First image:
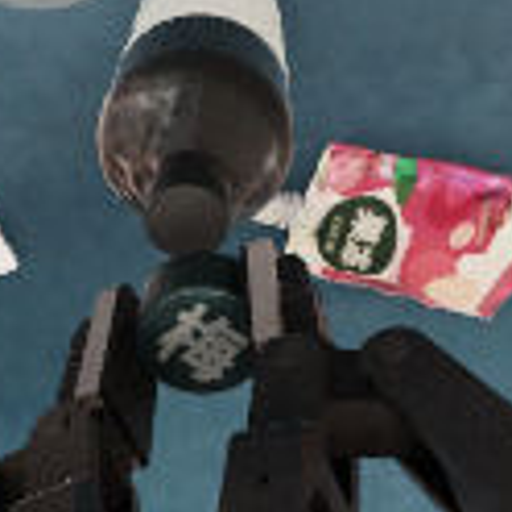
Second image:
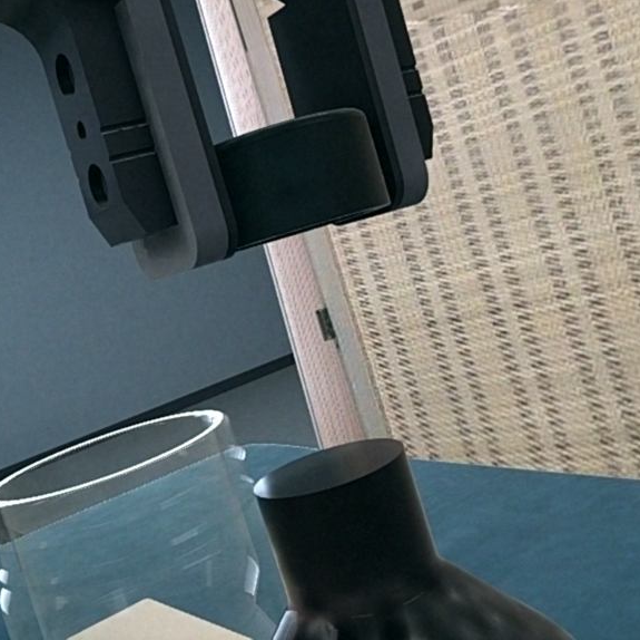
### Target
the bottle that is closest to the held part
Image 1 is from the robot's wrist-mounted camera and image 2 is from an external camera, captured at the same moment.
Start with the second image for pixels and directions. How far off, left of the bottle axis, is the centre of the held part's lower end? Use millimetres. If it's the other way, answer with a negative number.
-6

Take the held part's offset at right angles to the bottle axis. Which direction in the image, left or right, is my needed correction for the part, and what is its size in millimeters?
Left, 6 mm

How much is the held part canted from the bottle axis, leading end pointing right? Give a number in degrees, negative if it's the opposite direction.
-1

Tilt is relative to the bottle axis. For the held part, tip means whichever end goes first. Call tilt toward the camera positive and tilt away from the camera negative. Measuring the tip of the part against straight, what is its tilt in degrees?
+2°

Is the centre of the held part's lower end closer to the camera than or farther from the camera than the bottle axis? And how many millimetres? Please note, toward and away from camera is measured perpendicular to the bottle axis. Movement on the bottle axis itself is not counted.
Farther, 1 mm
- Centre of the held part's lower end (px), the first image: (203,303)
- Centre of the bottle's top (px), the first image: (186,222)
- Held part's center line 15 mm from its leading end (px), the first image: (201,344)
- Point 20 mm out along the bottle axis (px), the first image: (181,264)
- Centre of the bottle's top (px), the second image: (328,466)
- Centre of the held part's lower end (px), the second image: (296,232)
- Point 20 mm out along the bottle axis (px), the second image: (288,343)
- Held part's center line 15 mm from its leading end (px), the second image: (268,138)
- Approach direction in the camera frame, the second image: [0.31, 0.95, 0.05]
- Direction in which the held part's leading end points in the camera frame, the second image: [0.29, 0.96, 0.01]
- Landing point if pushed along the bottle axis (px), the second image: (366,453)
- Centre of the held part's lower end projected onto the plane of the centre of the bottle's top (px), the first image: (209,223)
